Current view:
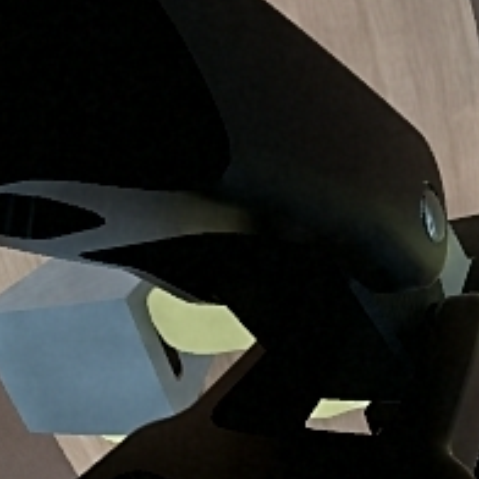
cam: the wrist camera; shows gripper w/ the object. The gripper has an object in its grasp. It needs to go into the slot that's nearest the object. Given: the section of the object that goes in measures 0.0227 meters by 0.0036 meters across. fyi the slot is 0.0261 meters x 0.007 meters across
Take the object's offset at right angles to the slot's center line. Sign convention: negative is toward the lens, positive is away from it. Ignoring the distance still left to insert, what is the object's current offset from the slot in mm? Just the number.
-8.3
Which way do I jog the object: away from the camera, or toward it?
away
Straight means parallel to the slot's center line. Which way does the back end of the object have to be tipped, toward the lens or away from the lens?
Away from the lens
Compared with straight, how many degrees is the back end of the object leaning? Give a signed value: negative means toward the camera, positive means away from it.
-16°
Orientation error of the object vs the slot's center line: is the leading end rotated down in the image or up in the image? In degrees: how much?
1 degree up
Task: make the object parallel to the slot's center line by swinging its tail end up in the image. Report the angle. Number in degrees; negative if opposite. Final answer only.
1
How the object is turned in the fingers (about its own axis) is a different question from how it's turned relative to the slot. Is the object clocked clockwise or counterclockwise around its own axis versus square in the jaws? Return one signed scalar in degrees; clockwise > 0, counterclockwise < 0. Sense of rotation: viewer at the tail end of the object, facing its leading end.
-2
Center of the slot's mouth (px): (165, 337)
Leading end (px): (155, 321)
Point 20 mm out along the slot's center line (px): (229, 328)
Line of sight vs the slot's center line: 64 degrees
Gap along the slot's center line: 1.7 mm
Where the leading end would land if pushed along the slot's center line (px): (149, 322)
